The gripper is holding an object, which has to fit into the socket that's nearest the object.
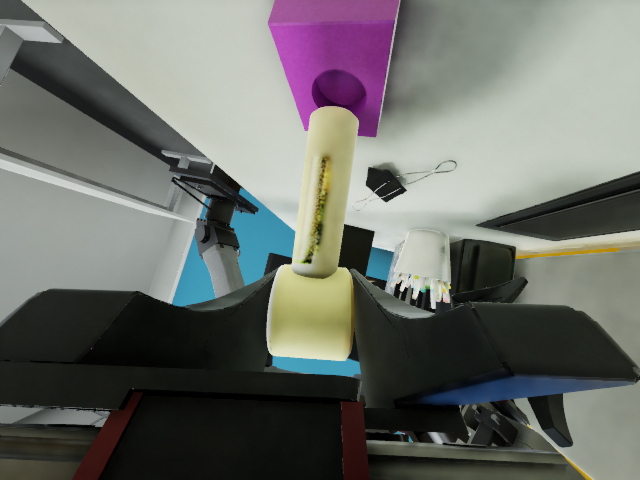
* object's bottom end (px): (333, 117)
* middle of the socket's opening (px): (338, 97)
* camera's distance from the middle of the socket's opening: 15.1 cm
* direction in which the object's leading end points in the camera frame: [0.09, -0.99, -0.10]
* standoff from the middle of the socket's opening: 1.19 cm
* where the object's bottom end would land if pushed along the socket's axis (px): (337, 101)
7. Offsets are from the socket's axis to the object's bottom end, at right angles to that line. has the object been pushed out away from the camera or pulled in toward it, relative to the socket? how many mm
pushed out away from the camera, 2.7 mm
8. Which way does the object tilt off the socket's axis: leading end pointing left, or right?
left
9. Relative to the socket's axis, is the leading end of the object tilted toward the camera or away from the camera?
toward
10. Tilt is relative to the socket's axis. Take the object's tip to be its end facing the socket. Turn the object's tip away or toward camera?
away
